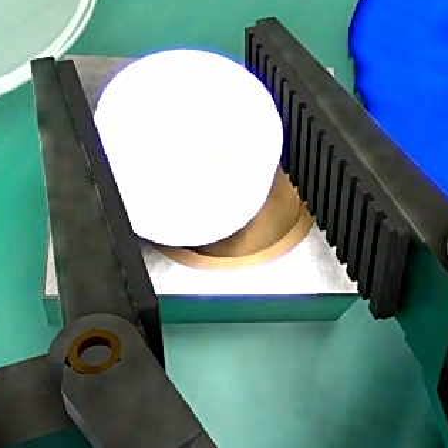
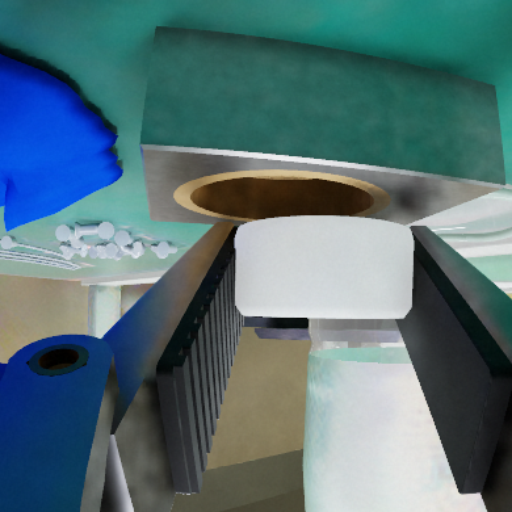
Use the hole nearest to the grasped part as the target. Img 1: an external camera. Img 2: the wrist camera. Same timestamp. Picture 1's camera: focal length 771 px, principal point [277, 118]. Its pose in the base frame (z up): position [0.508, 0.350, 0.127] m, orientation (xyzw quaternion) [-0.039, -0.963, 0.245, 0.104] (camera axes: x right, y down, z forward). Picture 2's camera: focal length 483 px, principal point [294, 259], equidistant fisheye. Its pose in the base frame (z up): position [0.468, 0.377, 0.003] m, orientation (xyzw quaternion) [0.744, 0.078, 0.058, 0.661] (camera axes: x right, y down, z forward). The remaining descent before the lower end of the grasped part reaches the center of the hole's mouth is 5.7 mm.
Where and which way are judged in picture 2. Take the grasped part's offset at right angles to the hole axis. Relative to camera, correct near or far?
Near
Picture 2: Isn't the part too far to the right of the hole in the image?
Yes
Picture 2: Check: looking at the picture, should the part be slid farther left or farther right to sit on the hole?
Farther left
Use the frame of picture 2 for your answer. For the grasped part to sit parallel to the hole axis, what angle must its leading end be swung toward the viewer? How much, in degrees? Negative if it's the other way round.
-0.9
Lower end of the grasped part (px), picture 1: [183, 164]
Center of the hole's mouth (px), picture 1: [223, 174]
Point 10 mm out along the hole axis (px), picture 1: [229, 153]
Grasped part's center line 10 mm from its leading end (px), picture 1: [188, 140]
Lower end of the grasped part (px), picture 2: [324, 232]
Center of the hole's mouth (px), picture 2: [282, 202]
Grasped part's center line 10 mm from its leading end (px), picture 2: [323, 282]
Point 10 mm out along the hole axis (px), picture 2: [281, 251]
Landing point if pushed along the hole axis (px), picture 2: [324, 205]
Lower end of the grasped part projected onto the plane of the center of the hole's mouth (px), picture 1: [181, 175]
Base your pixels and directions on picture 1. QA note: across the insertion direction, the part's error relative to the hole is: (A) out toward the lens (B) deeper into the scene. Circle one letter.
A
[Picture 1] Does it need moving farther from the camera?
Yes.
